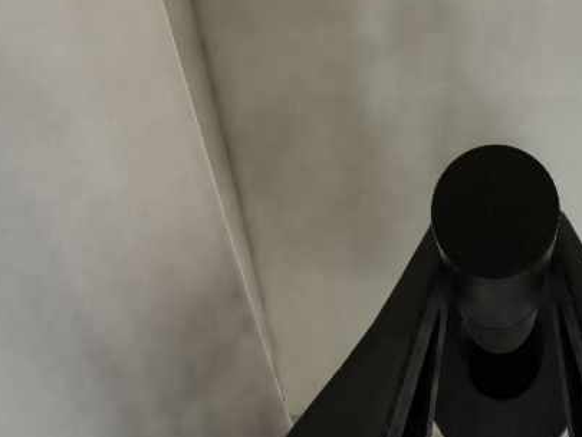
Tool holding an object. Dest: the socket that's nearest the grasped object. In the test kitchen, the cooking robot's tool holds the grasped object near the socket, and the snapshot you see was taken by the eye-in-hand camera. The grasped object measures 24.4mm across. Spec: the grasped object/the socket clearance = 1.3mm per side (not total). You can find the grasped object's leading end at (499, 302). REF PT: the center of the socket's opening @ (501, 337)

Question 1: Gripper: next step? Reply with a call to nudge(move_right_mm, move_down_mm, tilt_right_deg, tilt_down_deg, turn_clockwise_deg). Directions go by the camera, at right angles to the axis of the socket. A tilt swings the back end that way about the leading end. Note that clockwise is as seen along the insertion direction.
nudge(0.6, 7.8, -1, -2, 0)
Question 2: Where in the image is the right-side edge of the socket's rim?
(543, 337)
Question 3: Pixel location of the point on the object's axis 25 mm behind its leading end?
(498, 279)
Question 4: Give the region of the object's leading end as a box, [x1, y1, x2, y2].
[462, 259, 536, 354]
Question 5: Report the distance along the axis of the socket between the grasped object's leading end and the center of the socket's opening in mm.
Hard to tell from nearly end-on: about 0 to 13 mm. A side view would help.
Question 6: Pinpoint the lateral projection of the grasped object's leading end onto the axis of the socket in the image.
(501, 334)
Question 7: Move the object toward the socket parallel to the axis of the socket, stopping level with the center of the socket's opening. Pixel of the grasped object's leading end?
(499, 307)
